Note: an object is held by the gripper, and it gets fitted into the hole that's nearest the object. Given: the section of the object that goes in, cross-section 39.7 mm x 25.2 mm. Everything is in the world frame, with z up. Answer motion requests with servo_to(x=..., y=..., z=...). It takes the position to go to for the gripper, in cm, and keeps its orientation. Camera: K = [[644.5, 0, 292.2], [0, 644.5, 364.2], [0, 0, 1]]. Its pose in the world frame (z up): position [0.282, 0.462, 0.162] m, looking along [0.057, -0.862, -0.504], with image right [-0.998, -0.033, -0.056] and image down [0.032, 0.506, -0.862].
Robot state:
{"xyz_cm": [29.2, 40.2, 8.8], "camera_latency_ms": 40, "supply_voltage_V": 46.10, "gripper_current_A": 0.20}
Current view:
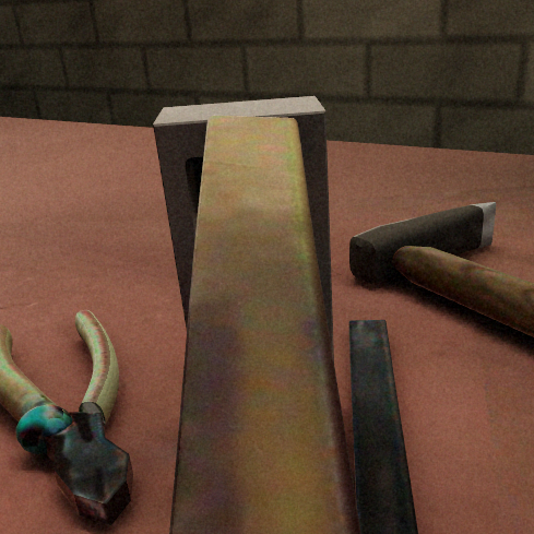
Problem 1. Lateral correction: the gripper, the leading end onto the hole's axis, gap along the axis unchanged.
servo_to(x=29.9, y=40.3, z=7.1)
